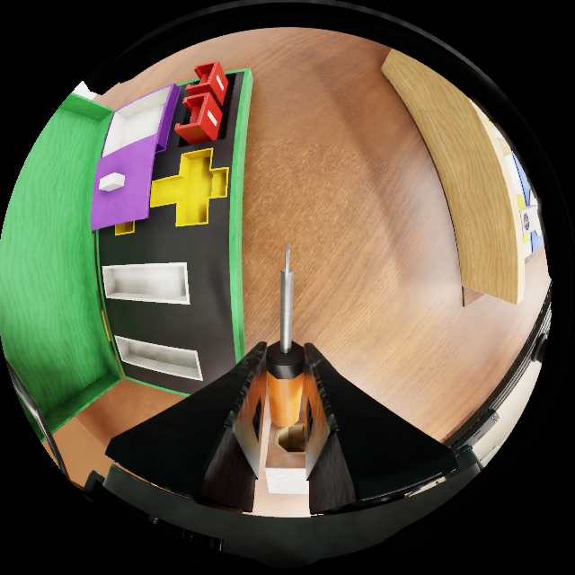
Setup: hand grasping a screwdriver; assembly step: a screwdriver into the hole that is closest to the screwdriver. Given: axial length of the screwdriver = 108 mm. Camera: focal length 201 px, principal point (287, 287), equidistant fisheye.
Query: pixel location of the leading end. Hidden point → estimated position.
(284, 416)

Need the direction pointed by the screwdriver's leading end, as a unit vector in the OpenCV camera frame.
[-0.02, 0.92, 0.39]

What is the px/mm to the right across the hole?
1.7

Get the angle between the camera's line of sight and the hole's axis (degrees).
35

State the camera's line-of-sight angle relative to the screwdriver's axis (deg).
30

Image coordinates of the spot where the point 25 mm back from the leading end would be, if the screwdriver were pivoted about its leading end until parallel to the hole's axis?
(284, 389)

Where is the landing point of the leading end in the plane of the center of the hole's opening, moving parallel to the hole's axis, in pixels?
(284, 418)

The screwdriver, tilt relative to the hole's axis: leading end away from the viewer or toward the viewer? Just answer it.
away

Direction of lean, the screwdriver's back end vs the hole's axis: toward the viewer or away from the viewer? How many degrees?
11 deg toward

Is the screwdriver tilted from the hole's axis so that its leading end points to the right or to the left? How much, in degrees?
1 deg left

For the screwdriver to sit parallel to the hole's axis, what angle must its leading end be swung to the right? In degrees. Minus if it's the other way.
1

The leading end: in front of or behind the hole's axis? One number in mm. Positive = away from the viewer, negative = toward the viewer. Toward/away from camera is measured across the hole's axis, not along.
16.8

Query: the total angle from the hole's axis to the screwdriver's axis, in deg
11
